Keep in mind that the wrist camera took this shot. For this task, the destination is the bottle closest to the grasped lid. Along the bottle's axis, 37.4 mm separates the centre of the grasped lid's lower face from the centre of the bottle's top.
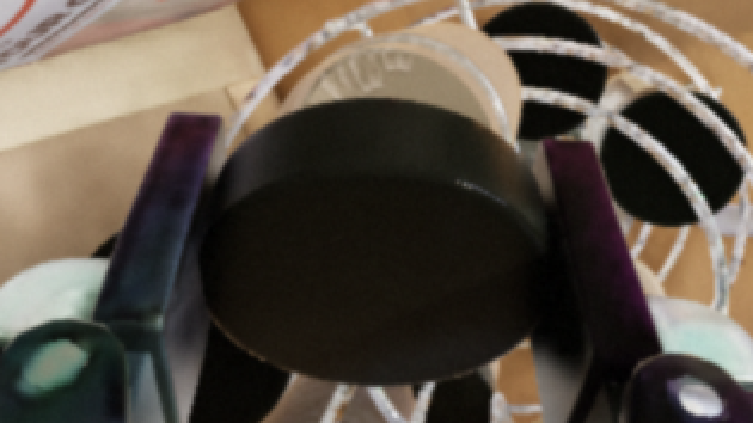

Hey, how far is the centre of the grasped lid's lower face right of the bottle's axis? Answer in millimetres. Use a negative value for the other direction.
+4.6

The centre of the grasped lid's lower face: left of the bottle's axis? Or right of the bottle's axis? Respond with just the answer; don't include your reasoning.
right

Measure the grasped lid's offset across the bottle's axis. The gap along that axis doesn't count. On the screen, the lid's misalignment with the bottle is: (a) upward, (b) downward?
(b) downward

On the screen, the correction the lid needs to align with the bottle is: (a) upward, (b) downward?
(a) upward

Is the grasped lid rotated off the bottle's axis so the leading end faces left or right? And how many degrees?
left, 8.3 deg

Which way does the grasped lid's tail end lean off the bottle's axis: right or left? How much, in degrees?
right, 8.3 deg

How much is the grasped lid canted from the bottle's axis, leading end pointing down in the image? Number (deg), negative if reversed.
-32.1

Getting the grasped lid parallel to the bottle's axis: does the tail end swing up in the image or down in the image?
up
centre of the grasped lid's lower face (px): (377, 224)
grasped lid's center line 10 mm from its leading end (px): (375, 282)
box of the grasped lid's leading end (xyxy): [211, 95, 543, 320]
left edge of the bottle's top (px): (296, 148)
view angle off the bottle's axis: 14.9 deg
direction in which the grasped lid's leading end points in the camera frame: [0.02, -0.70, 0.72]
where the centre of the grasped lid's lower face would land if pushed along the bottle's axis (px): (418, 168)
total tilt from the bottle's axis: 33.4 deg
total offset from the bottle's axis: 5.5 mm
